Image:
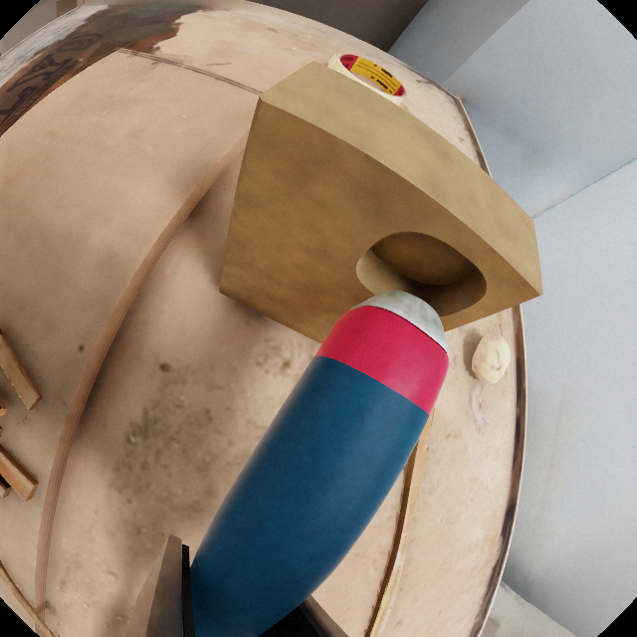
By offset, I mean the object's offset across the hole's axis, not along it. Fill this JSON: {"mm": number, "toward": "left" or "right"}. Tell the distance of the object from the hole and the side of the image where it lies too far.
{"mm": 0.9, "toward": "left"}

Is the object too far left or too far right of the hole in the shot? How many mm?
Left, 0.9 mm

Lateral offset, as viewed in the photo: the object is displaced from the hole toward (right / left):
Left

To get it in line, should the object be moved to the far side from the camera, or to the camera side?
To the camera side, 3.9 mm.

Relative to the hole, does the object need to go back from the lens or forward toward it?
Forward toward the lens, 3.9 mm.

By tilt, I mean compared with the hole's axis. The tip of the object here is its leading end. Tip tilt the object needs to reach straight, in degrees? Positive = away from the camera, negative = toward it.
+5°

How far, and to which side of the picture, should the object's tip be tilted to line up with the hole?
12° to the left

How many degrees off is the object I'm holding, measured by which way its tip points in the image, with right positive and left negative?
12°
